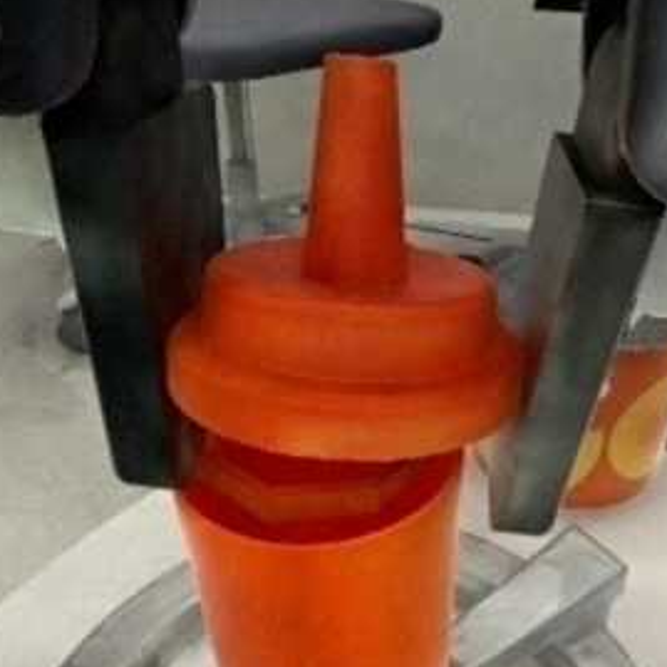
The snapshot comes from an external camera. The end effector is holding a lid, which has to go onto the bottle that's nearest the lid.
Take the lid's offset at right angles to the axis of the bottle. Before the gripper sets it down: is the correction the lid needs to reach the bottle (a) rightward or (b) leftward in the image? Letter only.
b
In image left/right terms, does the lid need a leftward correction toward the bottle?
Yes
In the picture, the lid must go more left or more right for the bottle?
More left
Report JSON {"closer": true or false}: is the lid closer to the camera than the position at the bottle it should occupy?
{"closer": true}
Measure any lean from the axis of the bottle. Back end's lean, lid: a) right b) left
a
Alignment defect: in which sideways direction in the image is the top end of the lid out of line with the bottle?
Right
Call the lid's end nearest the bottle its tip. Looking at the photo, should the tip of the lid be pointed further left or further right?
It should be pointed further right.
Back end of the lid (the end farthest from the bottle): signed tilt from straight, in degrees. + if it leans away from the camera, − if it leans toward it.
12°
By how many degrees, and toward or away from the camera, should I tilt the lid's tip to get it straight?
12 degrees, away from the camera.
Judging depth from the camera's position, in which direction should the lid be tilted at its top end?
Toward the camera's position
